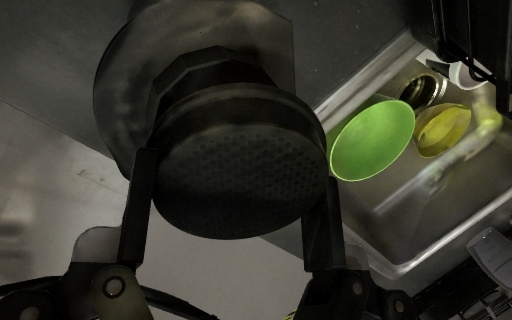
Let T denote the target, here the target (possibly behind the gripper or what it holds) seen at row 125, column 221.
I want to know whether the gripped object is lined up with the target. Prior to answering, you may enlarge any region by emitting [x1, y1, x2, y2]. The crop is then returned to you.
[130, 0, 420, 290]
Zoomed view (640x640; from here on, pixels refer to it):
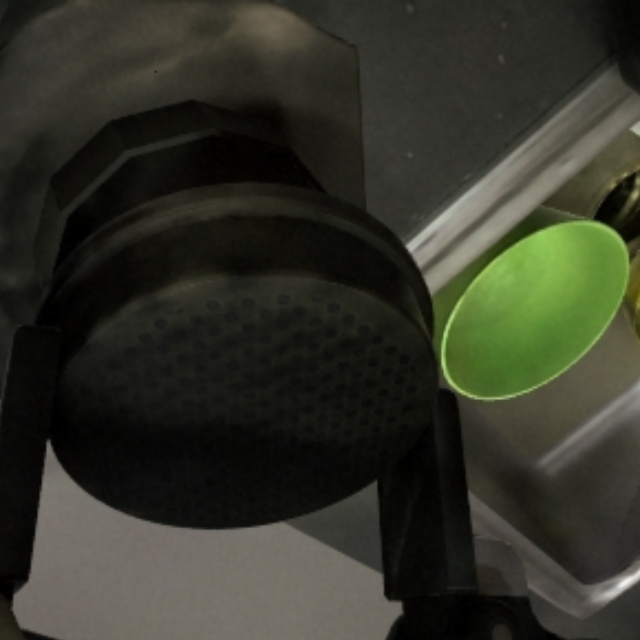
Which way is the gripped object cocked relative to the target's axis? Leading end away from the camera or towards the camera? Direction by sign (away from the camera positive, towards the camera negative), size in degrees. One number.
-1.0
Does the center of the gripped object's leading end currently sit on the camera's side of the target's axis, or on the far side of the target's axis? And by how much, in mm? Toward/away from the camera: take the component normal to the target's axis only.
far side, 3.8 mm
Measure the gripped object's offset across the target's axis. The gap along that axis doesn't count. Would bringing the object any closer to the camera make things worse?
No
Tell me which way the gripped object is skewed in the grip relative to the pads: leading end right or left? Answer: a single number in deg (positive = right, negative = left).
0.2
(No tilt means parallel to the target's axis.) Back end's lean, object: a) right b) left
b
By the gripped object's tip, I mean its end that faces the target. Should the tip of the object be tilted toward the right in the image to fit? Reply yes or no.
no
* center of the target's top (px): [200, 277]
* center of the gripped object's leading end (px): [236, 351]
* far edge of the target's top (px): [251, 374]
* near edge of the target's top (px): [132, 147]
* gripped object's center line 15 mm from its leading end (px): [246, 411]
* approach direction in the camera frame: [-0.35, -0.60, 0.72]
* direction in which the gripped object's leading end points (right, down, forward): [-0.16, -0.70, 0.70]
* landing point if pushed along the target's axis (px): [205, 291]
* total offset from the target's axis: 3.9 mm
